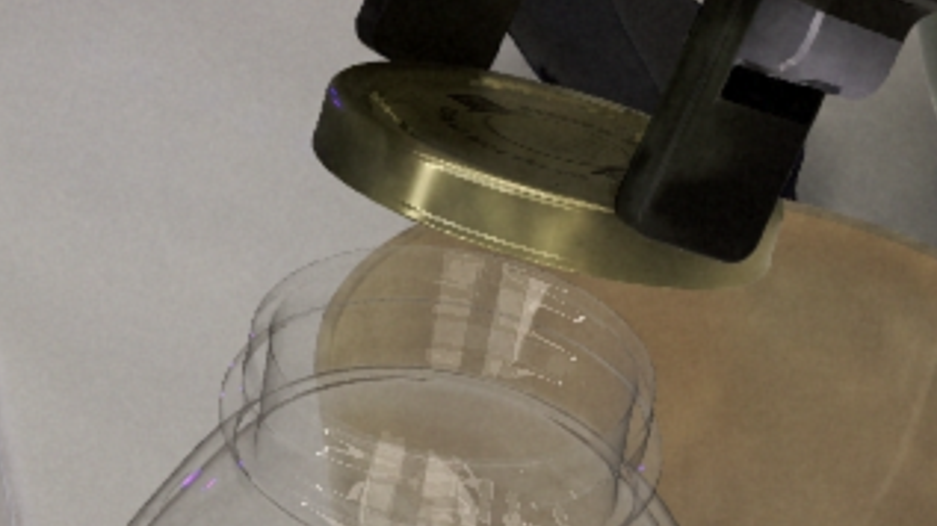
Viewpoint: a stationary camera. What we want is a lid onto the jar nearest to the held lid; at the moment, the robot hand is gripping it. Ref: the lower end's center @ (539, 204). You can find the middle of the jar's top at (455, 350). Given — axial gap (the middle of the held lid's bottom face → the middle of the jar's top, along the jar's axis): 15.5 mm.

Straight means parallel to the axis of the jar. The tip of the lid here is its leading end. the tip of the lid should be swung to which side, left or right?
right
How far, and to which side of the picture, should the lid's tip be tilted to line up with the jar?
5° to the right
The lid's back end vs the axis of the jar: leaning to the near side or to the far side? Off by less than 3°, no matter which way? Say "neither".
Far side
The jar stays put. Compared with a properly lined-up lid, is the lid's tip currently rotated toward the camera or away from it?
The tip is rotated 16° toward the camera.
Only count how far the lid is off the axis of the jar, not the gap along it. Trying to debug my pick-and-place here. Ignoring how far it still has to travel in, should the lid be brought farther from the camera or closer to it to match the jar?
Closer
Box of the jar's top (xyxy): [251, 241, 656, 467]
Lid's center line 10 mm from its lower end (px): (558, 137)
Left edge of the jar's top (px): (252, 313)
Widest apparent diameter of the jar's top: 409 px
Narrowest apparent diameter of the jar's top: 217 px
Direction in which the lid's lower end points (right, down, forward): [-0.25, 0.92, 0.29]
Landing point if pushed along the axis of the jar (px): (522, 296)
